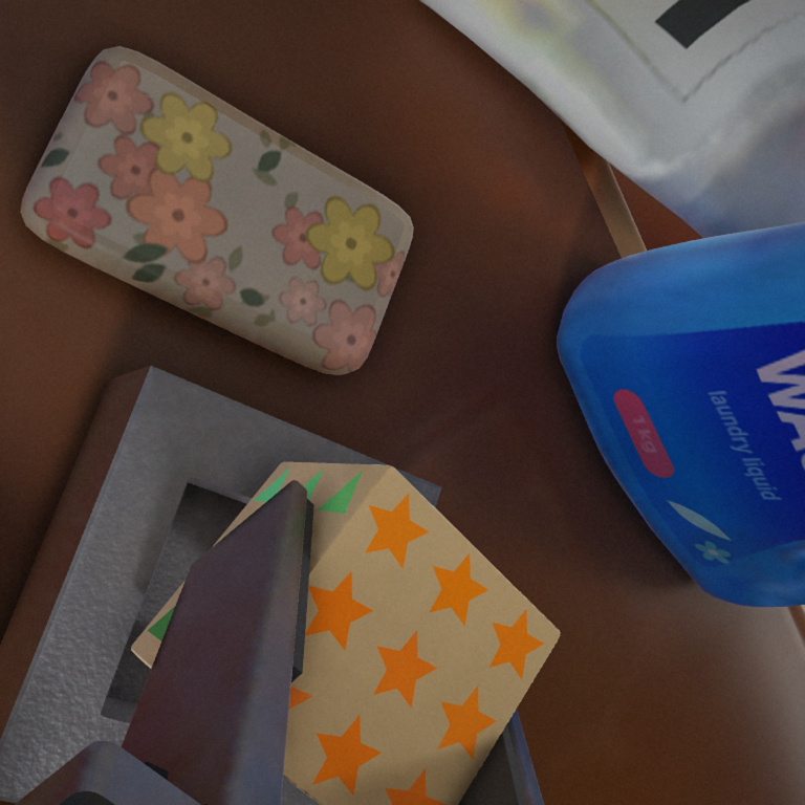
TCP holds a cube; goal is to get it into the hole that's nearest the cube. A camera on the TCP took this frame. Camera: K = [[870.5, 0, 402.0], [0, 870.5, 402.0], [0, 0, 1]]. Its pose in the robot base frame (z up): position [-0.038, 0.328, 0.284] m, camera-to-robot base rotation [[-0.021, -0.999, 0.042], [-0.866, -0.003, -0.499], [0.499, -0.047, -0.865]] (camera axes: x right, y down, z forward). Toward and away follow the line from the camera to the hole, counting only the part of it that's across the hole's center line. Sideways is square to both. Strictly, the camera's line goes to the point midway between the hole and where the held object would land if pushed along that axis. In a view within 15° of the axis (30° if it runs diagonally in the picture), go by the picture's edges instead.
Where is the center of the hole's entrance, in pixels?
(255, 624)

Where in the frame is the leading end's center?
(291, 619)

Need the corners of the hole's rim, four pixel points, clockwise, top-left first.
(189, 475), (385, 547), (316, 764), (98, 716)

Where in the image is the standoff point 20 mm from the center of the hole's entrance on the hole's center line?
(285, 639)

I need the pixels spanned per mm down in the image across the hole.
4.1

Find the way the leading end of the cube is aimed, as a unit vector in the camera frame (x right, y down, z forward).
[-0.49, 0.05, 0.87]

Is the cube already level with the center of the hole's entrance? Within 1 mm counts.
No

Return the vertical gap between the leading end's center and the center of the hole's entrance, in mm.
13.5

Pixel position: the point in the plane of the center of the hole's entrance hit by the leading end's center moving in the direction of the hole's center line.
(270, 610)

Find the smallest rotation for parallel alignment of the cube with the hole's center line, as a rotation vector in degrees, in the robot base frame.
[0, 0, 0]

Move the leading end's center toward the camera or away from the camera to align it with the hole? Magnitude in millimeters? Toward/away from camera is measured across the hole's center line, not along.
2.3 mm toward

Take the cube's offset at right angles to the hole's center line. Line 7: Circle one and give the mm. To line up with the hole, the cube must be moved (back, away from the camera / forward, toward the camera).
Forward, toward the camera, 2.3 mm

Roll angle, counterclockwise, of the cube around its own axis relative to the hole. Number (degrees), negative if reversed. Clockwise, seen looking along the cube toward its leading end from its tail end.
-21

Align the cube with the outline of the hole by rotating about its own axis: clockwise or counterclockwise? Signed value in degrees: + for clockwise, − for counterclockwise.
-21

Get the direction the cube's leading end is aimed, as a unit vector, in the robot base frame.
[0.00, -0.01, -1.00]

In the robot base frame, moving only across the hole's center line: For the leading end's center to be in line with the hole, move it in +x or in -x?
-x
